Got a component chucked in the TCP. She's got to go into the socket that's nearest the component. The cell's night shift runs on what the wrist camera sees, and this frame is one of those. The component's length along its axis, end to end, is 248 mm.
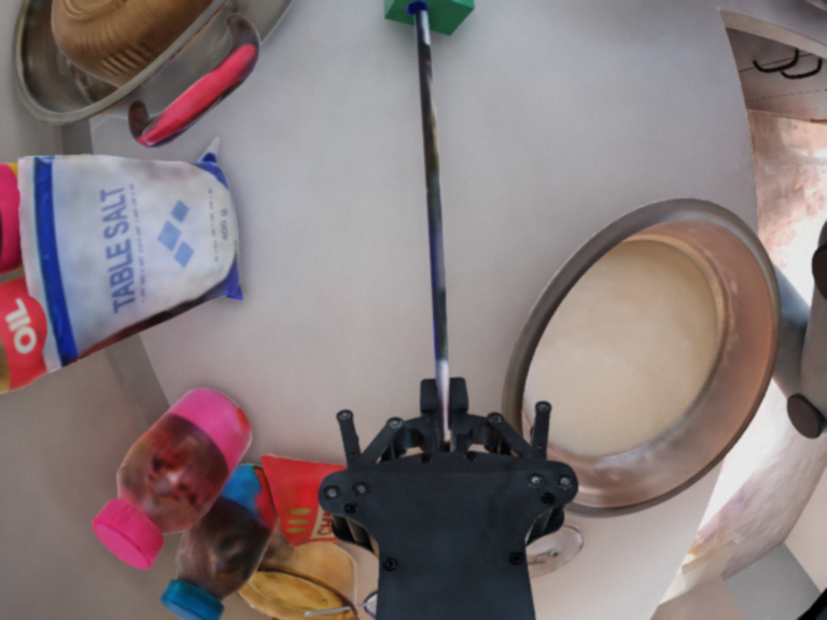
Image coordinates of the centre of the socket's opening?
(417, 8)
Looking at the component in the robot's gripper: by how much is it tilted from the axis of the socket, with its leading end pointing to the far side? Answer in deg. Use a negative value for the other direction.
-1
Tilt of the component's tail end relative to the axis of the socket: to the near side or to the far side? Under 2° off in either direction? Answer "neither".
neither
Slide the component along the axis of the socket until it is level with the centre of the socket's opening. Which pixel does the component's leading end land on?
(420, 12)
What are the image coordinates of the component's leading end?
(420, 13)
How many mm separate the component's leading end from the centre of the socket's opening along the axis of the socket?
1.2 mm
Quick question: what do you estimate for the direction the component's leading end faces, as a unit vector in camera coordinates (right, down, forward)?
[-0.04, -1.00, 0.00]
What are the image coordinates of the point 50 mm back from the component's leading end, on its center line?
(425, 75)
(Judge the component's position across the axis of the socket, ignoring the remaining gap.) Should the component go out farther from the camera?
No
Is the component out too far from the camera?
Yes
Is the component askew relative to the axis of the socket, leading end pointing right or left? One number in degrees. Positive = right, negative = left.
+1
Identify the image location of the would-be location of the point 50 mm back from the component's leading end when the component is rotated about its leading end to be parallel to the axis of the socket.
(426, 74)
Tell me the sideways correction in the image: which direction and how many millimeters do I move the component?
Left, 1.7 mm
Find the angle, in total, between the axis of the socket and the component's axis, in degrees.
1°
